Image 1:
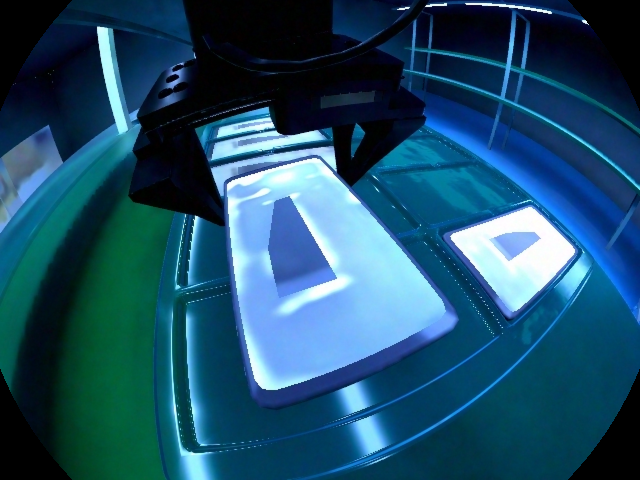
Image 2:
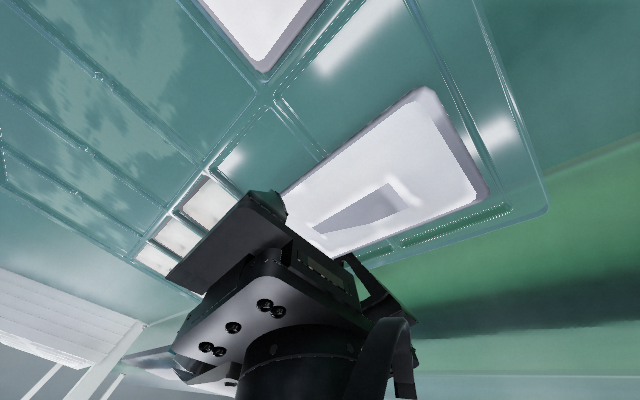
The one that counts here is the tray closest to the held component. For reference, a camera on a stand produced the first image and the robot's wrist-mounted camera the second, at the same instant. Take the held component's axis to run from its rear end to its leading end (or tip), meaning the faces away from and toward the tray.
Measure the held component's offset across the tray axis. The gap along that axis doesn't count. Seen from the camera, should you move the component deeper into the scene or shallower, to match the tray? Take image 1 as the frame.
Shallower
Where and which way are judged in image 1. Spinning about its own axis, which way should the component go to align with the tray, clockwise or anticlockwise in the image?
It should go clockwise.
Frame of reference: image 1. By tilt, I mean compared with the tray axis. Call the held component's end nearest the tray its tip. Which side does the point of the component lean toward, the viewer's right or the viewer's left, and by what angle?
The viewer's right, 5°
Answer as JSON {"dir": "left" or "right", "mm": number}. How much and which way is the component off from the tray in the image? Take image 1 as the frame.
{"dir": "left", "mm": 5}
